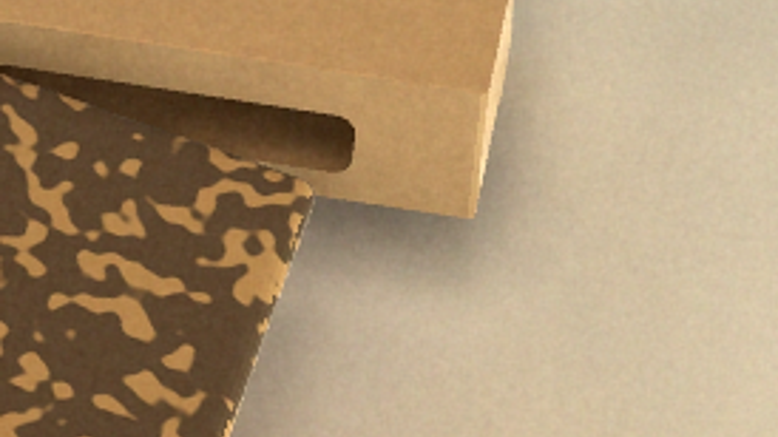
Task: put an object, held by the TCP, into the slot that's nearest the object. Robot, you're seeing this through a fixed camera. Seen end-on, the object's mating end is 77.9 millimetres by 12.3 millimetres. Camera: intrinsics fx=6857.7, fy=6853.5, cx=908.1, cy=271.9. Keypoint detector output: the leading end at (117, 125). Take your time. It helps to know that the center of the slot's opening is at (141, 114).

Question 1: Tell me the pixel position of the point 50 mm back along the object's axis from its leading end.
(33, 335)
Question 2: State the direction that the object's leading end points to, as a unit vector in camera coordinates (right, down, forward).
[0.23, -0.77, 0.60]
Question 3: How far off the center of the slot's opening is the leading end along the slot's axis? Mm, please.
5.0 mm
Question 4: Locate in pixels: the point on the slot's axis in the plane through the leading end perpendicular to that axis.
(137, 130)
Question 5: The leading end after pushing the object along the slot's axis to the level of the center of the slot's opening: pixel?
(121, 109)
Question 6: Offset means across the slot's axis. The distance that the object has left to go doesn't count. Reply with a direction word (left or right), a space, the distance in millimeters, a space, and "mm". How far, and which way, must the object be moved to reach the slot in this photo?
right 3.8 mm
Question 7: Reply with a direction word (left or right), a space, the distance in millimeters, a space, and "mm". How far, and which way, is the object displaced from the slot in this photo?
left 3.8 mm
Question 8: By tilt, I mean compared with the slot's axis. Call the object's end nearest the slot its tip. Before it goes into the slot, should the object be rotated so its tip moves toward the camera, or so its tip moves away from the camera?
It should be rotated so its tip moves away from the camera.
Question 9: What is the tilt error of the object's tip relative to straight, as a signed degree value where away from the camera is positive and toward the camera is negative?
-14°
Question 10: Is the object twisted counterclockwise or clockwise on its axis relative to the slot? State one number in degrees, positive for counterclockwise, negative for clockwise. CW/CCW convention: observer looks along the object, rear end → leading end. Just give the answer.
-9
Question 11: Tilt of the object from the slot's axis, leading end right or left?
right
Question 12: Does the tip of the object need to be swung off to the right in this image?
No.
